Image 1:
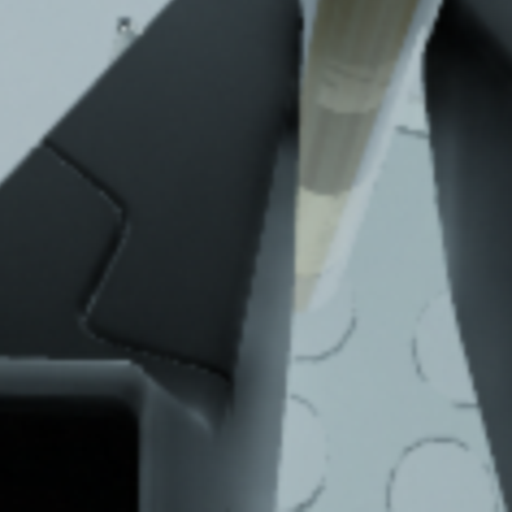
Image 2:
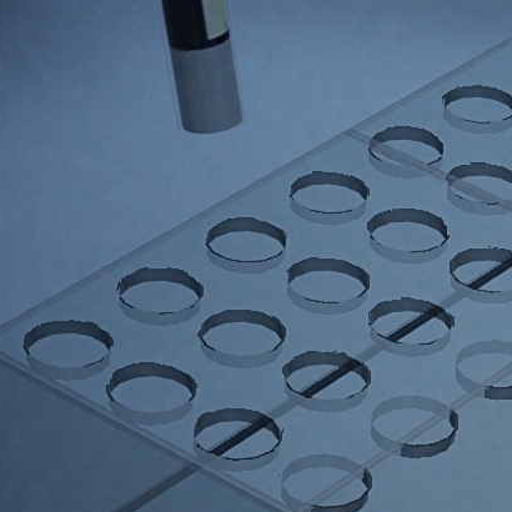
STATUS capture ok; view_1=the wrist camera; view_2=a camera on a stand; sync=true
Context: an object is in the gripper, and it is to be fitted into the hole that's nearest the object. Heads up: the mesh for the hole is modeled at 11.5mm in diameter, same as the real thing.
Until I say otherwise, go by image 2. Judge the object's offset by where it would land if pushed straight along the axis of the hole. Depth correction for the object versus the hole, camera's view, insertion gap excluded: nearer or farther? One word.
nearer
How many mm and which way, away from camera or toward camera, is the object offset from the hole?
1.2 mm away from the camera.
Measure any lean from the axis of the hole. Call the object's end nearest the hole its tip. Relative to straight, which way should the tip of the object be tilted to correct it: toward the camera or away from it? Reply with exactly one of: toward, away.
away
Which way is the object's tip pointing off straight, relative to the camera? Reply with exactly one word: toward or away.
toward
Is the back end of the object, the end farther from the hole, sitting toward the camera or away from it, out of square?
Away from it
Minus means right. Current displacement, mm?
4.5 mm
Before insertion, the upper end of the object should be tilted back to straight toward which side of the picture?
Right
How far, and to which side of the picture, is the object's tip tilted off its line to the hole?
9° to the right
